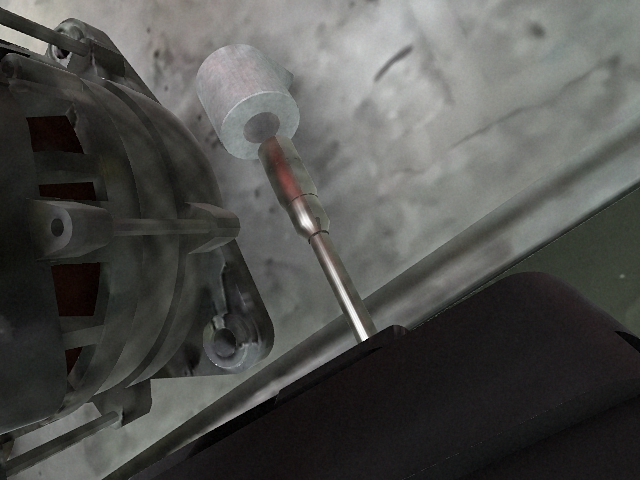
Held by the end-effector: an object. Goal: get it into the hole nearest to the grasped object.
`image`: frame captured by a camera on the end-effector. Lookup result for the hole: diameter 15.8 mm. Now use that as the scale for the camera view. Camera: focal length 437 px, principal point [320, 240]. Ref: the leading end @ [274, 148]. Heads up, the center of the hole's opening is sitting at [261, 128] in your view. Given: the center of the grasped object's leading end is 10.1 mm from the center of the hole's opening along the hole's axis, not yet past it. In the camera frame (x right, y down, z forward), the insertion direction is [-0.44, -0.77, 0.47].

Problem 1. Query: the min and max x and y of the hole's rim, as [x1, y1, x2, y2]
[243, 112, 280, 143]
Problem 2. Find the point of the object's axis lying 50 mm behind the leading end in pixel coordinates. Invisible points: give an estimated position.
[323, 248]
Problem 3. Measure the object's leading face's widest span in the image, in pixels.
37 px
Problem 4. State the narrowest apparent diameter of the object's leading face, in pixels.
25 px
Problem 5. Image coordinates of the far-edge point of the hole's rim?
[268, 140]
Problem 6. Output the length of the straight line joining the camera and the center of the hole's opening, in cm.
18.4 cm
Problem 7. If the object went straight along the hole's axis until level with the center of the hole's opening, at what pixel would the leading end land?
[264, 131]
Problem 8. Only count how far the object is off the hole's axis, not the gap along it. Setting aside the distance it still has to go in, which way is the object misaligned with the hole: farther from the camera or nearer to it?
Farther
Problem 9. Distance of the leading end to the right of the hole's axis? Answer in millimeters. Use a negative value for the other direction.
+0.4
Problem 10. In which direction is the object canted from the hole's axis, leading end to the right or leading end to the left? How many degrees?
right, 3 deg
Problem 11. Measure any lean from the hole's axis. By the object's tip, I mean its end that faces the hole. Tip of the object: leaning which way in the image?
Right
